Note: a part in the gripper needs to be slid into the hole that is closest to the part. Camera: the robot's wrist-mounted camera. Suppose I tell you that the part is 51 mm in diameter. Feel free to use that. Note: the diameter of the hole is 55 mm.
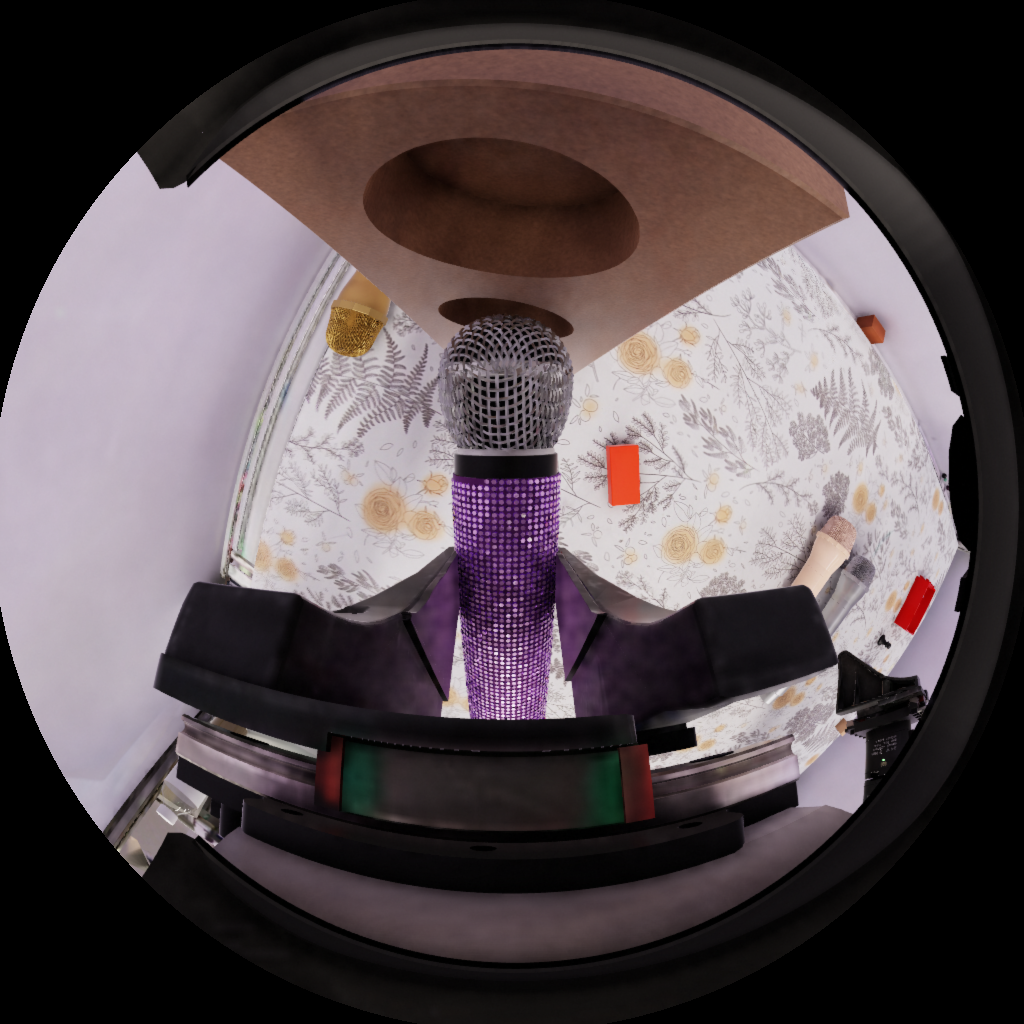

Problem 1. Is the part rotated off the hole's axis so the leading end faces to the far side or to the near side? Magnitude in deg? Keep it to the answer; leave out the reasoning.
far side, 2°
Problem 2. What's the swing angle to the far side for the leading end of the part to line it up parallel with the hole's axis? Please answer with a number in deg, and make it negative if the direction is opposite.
-2
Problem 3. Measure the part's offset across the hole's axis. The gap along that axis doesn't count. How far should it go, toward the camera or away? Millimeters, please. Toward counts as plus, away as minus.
-7.8 mm
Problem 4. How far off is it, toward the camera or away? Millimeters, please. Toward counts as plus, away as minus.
+7.8 mm
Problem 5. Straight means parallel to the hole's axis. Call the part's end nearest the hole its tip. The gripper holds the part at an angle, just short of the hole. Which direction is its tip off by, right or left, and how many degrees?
Left, 9 degrees
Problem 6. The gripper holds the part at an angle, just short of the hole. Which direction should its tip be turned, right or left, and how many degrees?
Right, 9 degrees
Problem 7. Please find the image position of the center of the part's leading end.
(505,317)
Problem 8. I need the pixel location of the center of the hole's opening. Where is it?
(505,320)
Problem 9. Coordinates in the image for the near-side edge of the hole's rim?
(509,300)
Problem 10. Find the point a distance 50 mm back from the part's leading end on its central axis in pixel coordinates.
(505,444)
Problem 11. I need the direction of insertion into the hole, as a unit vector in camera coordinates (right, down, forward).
[0.16, -0.95, -0.26]
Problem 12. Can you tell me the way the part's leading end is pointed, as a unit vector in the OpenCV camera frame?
[0.00, -0.97, -0.23]
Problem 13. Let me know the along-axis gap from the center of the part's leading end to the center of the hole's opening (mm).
0.7 mm
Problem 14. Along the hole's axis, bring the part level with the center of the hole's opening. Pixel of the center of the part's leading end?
(506,315)
